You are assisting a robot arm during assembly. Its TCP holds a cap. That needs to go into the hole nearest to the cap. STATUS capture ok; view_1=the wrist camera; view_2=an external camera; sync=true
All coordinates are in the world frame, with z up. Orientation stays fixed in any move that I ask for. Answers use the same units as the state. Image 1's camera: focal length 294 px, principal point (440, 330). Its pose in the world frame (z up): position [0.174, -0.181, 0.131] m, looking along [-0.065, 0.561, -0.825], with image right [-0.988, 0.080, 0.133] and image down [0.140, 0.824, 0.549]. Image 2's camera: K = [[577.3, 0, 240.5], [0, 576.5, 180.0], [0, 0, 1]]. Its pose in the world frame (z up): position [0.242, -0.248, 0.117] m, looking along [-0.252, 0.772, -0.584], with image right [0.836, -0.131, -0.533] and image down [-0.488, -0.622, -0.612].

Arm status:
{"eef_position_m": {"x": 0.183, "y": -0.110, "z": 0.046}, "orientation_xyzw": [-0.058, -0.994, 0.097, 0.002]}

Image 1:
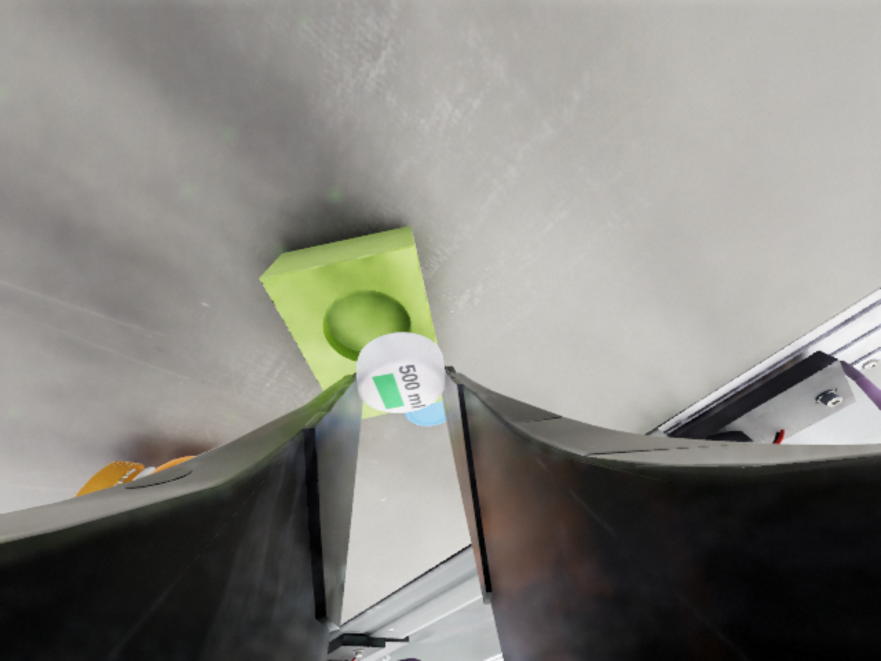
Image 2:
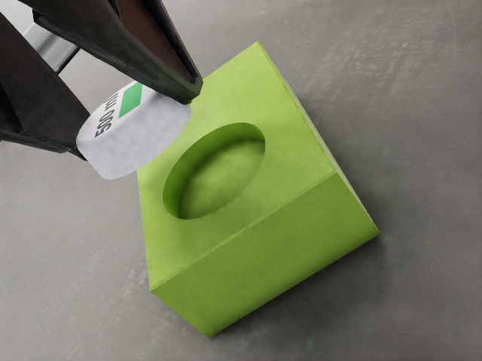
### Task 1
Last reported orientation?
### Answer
[-0.058, -0.994, 0.097, 0.002]
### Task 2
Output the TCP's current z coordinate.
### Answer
0.046
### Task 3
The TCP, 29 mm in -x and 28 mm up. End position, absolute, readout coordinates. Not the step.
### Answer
{"x": 0.154, "y": -0.110, "z": 0.074}
